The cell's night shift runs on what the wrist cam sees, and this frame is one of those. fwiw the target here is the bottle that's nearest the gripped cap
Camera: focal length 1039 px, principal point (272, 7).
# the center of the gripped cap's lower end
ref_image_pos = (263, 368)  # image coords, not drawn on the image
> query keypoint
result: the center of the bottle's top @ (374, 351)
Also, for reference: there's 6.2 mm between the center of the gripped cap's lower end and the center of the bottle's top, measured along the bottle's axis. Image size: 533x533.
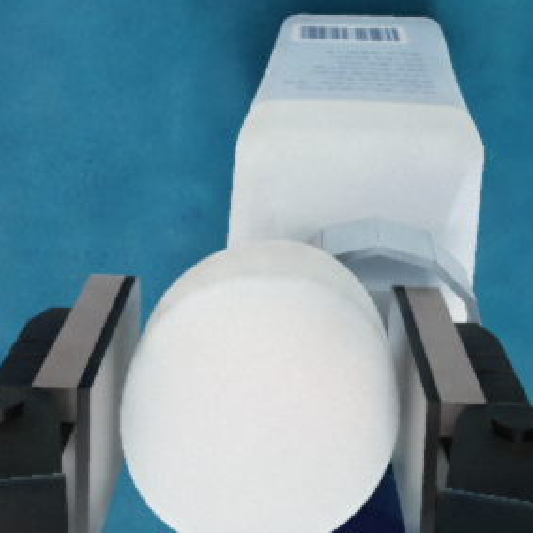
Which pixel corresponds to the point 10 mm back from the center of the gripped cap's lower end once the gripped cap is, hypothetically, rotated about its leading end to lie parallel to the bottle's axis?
(259, 409)
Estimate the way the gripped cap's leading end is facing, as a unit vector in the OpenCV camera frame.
[0.02, -0.01, 1.00]
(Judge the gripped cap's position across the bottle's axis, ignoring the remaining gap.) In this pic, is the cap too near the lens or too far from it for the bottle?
Too near
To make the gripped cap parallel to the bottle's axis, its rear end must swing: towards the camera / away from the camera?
Away
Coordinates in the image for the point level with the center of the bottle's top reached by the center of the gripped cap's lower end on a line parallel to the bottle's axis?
(265, 346)
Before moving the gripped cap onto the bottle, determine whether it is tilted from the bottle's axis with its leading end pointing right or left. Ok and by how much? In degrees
1.2° left
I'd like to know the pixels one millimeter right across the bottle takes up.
6.9
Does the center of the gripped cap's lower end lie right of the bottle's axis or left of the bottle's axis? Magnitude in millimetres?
15.7 mm left
